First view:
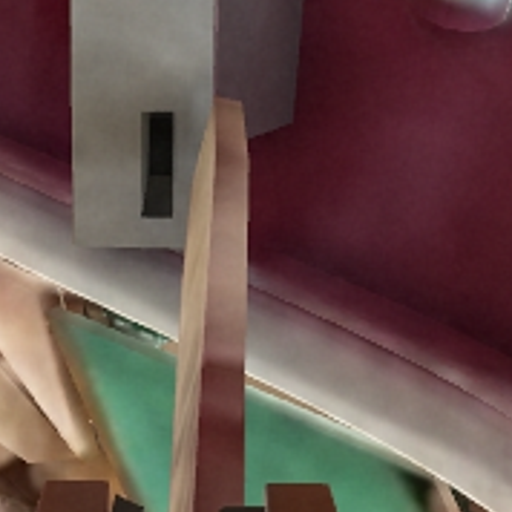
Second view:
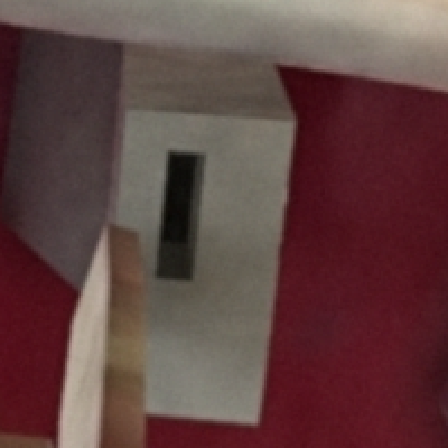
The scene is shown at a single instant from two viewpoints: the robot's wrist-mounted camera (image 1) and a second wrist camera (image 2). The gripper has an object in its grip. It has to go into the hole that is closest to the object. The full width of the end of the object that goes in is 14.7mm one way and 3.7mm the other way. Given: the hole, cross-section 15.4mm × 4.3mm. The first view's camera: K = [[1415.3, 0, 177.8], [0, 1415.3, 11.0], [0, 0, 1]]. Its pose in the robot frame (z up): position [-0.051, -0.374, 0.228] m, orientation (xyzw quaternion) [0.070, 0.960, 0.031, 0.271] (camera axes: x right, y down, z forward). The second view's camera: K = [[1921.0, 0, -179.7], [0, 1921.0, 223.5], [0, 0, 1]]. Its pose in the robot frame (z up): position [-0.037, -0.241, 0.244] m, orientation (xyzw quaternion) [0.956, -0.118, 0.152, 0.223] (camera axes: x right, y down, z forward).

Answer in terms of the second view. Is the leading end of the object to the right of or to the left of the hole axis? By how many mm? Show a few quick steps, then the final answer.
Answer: Leading end at (105, 276), hole at (180, 216)
Gap along the axis ≈ 6.7 mm
Pushed straight in, it lands at (105, 259)
Its miss has a component of 76.3 px to the left
Scale that way ≈ 8.73 px/mm
Offset = 76.3 / 8.73 = 8.7 mm
=> 8.7 mm left
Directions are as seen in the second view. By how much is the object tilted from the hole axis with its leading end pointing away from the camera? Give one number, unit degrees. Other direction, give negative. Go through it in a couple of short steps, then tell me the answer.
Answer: If it were straight, the object would be seen about 17° from end-on
It's seen about 17° from end-on
Its tail end leans 17 - 17 = 0°
=> 0
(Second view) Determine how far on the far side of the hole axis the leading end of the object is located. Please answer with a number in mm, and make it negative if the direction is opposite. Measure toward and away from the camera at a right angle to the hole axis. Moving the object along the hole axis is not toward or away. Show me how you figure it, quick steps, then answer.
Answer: The second view: leading end at (105, 276), hole at (180, 216)
The first view: leading end at (216, 142), hole at (157, 165)
Let g be the gap along the axis, d the offset away from the second view's camera, and s the offset to the right in the second view
s ≈ -8.7 mm
In the second view it looks 5.8 mm out along the axis: 0.27 g + 0.96 d + 0.07 s = 5.8
In the first view it looks -4.0 mm out along the axis: 0.36 g - 0.9 d + 0.24 s = -4.0
Solving: g = 6.7 mm, d = 4.8 mm
=> 4.8
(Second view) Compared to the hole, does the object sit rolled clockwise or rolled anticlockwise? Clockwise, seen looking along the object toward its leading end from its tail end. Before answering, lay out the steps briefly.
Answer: Across its leading end, its midline runs from (89, 271) to (121, 281)
Matched to the hole, that would run from (88, 275) to (121, 277)
So it's rolled about 13° clockwise
=> clockwise
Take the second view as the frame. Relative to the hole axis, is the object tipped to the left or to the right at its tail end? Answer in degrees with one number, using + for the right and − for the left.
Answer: 0
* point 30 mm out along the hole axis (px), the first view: (143, 259)
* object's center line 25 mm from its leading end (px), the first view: (213, 221)
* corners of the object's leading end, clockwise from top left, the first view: (214, 94), (242, 101), (219, 189), (191, 182)
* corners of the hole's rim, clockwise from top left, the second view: (167, 150), (206, 153), (192, 281), (154, 278)
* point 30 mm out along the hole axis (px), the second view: (189, 296)
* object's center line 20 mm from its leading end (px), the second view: (104, 331)
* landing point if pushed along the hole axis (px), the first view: (217, 125)
